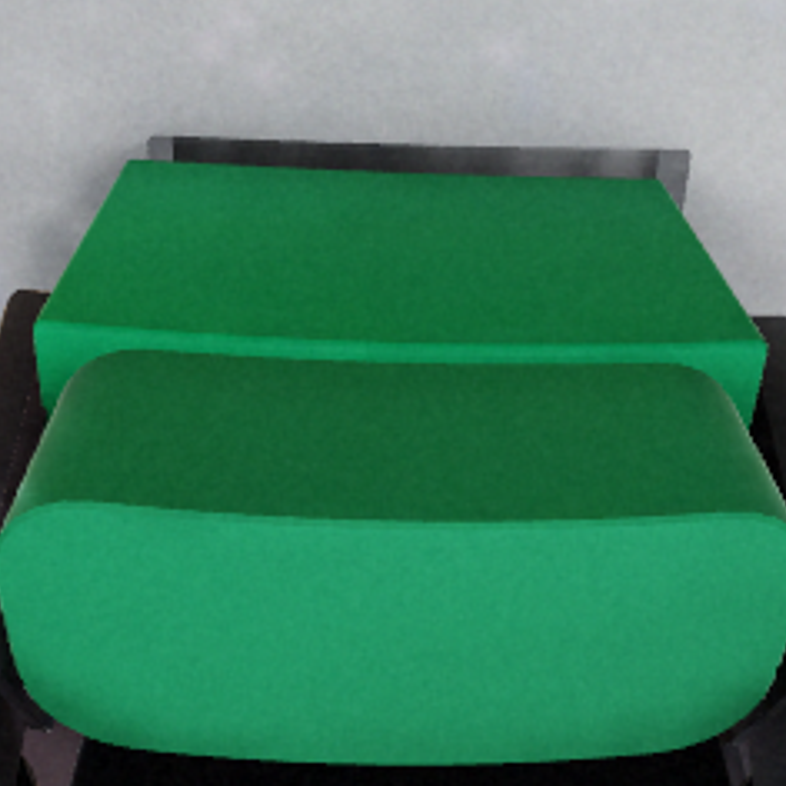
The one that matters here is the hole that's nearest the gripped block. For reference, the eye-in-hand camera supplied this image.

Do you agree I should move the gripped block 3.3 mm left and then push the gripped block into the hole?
Not yet. That move goes the wrong way. Tilt the gripped block's back end 5° away from the camera, pivoting on its leading end. Move the gripped block 3.3 mm right. Then guide it straight in.

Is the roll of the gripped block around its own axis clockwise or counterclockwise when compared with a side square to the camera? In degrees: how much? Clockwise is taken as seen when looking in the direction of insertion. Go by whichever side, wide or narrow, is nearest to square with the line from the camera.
clockwise, 4°
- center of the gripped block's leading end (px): (390, 290)
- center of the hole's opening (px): (416, 266)
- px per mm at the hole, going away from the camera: 6.7
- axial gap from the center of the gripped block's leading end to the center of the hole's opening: 6.5 mm
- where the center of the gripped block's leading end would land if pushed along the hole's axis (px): (390, 262)
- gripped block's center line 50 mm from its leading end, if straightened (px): (388, 621)
